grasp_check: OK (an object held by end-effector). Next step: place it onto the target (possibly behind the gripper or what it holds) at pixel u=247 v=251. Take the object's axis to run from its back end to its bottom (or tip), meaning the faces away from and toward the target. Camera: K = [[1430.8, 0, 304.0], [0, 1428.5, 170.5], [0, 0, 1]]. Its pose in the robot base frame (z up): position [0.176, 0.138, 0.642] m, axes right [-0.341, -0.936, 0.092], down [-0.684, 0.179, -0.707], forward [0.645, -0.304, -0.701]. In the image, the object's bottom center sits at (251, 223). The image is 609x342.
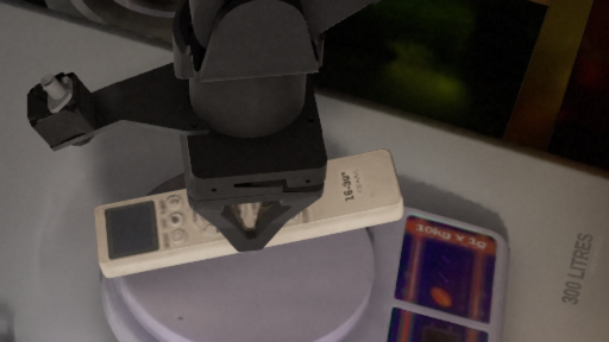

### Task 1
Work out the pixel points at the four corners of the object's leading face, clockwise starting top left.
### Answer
(102, 225), (389, 168), (403, 221), (108, 280)

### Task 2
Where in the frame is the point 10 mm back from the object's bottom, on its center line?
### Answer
(248, 213)

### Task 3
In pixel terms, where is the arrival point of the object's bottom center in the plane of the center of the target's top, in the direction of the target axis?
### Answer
(248, 254)

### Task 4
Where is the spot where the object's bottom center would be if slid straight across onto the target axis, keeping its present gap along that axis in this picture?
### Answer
(250, 221)

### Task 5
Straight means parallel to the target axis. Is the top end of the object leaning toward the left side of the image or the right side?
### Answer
Left side

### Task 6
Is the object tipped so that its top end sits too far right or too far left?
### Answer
left

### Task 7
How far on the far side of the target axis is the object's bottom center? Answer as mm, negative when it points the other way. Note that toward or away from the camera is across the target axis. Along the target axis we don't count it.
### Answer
-2

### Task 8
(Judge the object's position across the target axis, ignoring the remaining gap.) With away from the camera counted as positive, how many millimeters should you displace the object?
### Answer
2 mm

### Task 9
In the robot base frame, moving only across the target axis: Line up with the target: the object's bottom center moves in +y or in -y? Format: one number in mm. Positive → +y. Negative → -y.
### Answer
0

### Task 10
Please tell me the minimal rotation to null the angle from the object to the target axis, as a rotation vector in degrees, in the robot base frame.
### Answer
[14, 4, 0]

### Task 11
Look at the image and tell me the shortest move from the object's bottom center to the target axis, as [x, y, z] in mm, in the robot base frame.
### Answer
[1.6, -0.4, 0.0]

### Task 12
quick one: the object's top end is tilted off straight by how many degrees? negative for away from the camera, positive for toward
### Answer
+9°
